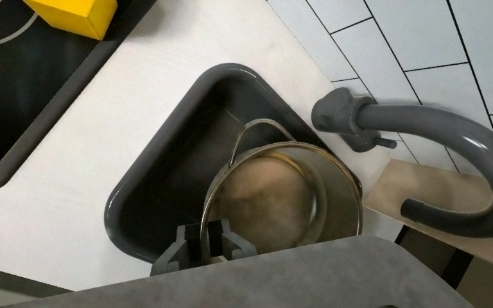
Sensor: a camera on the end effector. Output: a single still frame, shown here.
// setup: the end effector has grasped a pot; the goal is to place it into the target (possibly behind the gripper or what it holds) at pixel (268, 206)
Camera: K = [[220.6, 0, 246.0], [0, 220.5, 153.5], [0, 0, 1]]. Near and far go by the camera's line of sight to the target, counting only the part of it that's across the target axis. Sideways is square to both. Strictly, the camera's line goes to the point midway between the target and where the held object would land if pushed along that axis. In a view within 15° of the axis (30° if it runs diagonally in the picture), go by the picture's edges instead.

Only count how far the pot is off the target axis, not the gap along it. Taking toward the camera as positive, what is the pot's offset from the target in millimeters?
11 mm

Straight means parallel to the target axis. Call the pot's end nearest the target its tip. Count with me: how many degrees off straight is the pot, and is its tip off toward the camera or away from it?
12 degrees, away from the camera.

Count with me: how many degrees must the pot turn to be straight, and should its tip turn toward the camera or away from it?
12 degrees, toward the camera.
